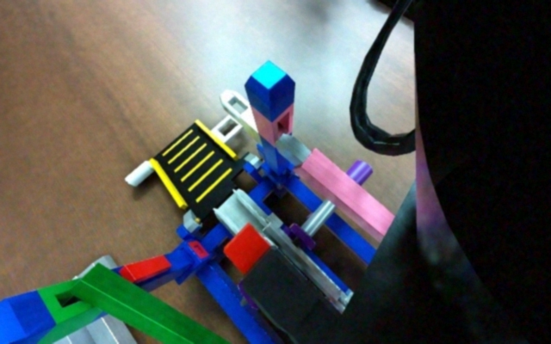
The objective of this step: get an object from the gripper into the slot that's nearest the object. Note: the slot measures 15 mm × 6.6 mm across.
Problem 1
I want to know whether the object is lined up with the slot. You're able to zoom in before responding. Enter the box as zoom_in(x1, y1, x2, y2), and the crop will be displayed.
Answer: zoom_in(200, 80, 360, 240)
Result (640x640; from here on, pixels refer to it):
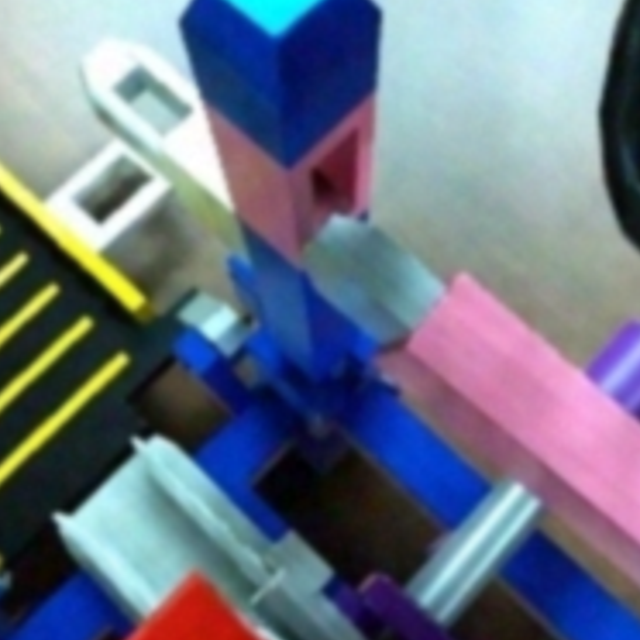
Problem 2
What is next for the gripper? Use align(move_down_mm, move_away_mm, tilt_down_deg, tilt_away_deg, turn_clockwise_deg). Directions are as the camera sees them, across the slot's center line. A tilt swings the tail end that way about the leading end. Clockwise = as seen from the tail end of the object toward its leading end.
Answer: align(-4.9, 2.0, 0, -18, 1)
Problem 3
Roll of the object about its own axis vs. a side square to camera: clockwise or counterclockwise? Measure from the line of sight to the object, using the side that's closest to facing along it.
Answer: Clockwise
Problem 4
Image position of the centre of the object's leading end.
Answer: [314, 235]
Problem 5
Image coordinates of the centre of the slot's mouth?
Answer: [334, 190]
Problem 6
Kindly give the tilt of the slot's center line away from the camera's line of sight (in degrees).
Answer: 70.6
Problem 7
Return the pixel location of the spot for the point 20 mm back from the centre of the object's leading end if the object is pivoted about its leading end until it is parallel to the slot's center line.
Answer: [460, 363]
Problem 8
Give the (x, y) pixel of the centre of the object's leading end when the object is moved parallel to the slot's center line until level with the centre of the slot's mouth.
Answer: [299, 222]
